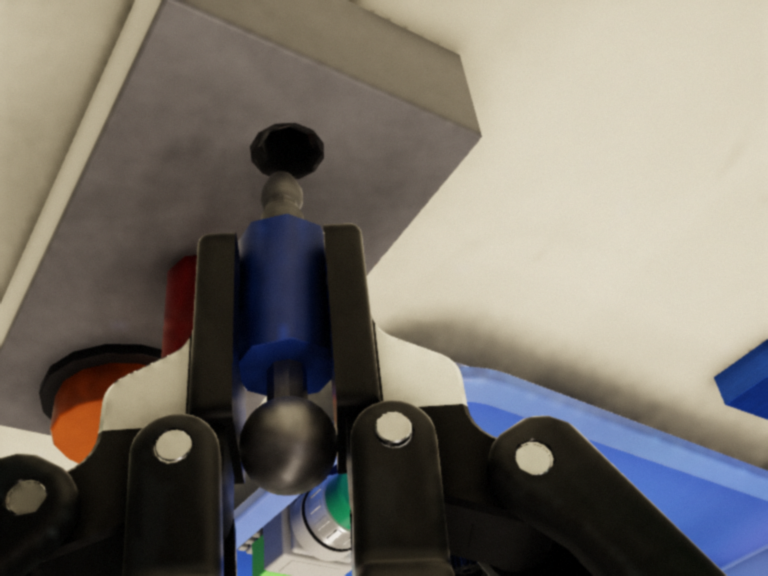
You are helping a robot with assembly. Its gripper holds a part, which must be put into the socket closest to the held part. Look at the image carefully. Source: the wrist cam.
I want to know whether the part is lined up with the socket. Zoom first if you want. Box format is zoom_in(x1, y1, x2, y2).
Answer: zoom_in(150, 50, 410, 310)
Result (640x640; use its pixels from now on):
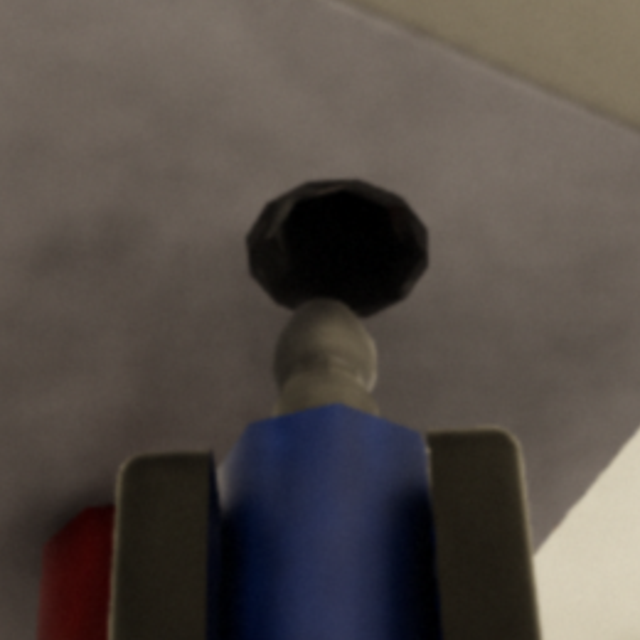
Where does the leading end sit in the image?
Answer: (323, 319)
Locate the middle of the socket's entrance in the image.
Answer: (338, 251)
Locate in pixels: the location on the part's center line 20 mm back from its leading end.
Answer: (328, 503)
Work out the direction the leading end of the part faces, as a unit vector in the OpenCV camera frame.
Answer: [-0.09, -0.75, 0.65]
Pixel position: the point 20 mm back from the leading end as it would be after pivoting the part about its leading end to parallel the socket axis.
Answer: (330, 501)
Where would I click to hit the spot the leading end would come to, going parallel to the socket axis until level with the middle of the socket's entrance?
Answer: (319, 229)
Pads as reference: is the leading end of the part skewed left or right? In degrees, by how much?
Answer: 0 degrees
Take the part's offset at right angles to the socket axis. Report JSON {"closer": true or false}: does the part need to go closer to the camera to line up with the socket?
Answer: {"closer": false}
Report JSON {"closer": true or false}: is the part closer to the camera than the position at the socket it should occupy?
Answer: {"closer": true}
